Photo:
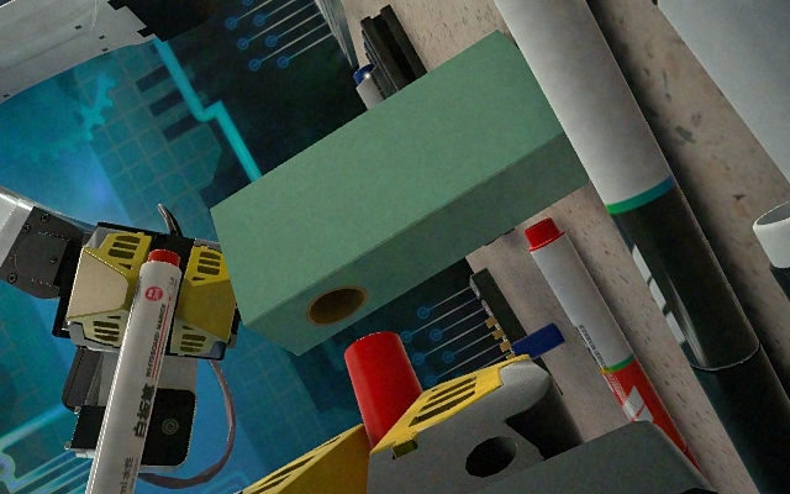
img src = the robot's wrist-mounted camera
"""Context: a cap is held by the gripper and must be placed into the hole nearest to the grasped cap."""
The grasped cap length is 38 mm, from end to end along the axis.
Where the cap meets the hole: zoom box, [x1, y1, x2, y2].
[210, 244, 460, 494]
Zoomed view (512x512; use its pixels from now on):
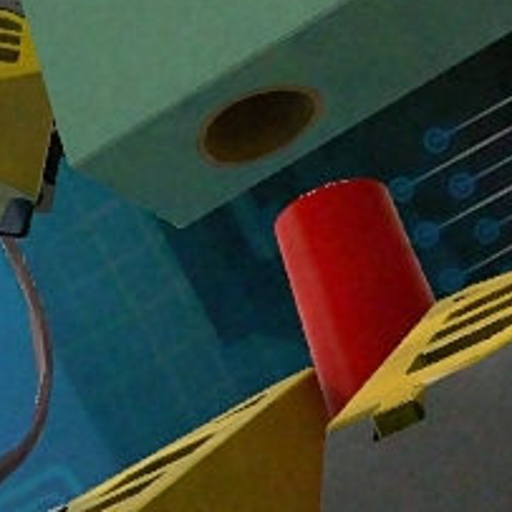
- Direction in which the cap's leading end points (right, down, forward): [-0.33, -0.75, 0.57]

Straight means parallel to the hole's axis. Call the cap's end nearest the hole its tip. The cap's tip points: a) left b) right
b

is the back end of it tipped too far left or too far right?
left
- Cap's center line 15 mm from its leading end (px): [369, 318]
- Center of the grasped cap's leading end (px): [332, 211]

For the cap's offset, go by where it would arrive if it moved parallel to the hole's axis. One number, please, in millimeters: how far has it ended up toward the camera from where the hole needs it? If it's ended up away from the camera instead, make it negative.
+9.0 mm

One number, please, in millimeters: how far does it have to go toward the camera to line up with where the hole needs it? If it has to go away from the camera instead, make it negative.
-9.0 mm
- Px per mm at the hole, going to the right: 6.9
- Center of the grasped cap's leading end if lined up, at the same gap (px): [312, 251]
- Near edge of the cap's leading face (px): [322, 185]
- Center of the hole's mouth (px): [259, 126]

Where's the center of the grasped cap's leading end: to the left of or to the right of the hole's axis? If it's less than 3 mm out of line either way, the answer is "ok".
Right

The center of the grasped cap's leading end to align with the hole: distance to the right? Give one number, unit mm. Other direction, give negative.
-4.5
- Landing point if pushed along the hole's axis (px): [275, 83]
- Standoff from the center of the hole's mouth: 21.3 mm
